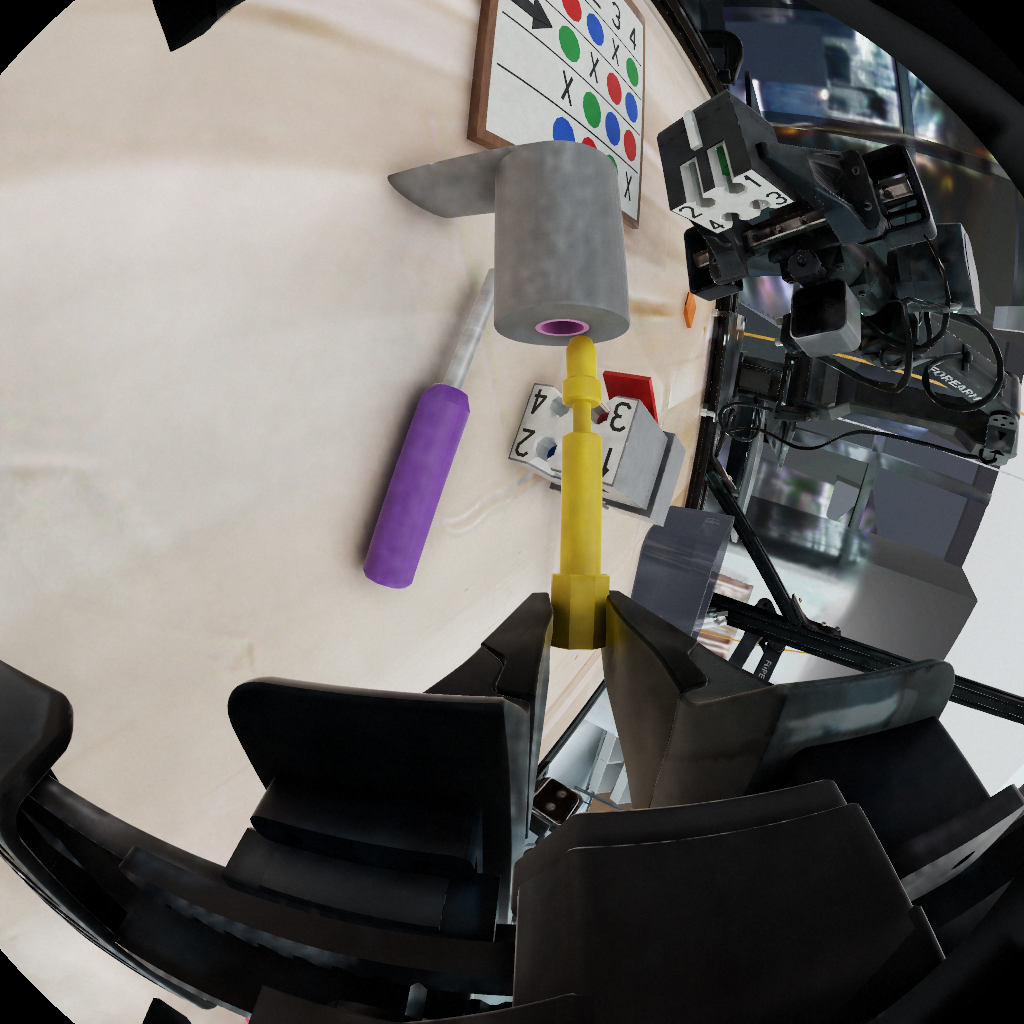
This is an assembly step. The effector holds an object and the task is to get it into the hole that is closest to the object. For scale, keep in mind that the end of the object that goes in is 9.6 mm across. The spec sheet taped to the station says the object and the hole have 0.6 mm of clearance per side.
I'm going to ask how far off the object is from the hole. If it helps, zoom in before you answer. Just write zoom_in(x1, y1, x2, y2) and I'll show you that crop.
zoom_in(480, 290, 670, 480)
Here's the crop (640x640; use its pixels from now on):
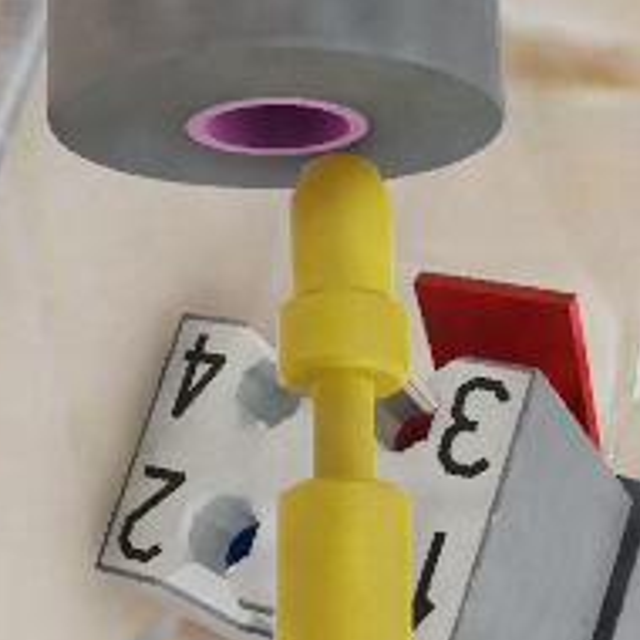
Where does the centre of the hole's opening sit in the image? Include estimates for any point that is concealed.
(277, 127)
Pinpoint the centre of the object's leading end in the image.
(339, 166)
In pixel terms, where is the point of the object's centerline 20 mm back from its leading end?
(343, 418)
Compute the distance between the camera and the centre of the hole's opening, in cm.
11.7 cm
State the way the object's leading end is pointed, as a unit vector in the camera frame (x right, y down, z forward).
[0.03, -1.00, 0.08]
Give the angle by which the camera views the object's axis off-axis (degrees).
64
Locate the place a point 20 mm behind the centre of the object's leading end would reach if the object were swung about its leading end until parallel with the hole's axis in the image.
(345, 427)
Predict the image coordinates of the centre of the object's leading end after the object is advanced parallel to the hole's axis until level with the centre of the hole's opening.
(339, 140)
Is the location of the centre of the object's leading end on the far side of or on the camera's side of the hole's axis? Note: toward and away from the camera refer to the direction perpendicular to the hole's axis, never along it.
far side
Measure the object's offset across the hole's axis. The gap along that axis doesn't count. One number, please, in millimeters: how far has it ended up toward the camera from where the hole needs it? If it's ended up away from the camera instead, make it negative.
-3 mm
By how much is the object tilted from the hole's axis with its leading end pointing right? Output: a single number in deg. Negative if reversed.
+1
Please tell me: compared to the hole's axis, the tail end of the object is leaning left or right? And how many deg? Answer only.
1 degree left
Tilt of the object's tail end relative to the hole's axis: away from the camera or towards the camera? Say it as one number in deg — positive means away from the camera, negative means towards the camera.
-9
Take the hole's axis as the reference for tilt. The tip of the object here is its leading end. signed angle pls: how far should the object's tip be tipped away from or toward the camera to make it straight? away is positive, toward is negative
-9°
